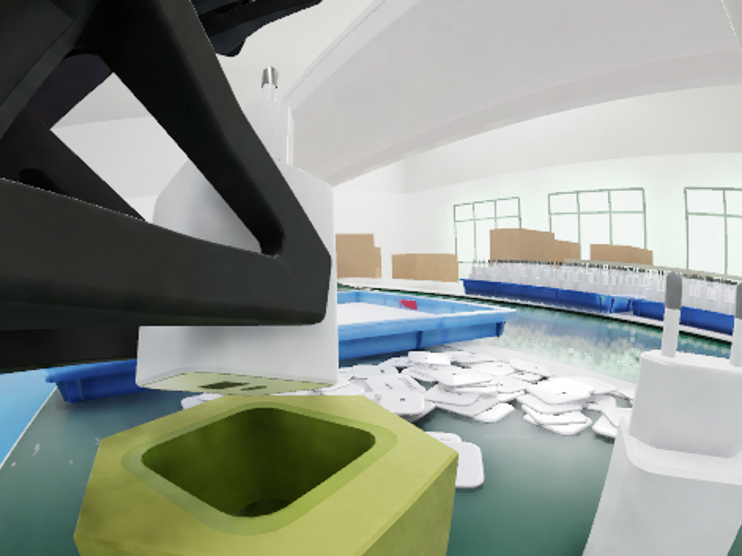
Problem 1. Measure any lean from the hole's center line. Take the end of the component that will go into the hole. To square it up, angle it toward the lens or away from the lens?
Away from the lens
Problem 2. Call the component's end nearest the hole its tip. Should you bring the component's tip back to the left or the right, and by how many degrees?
The right, 7.1°
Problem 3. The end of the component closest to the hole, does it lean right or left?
It leans left.
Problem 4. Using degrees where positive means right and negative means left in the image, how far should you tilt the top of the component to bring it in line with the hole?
-7.1°
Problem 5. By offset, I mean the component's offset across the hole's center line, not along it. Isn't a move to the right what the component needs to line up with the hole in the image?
Yes
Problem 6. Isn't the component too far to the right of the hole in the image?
No
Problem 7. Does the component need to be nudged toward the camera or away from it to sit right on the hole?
Toward it
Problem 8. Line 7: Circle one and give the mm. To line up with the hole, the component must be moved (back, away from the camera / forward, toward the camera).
Forward, toward the camera, 3.9 mm
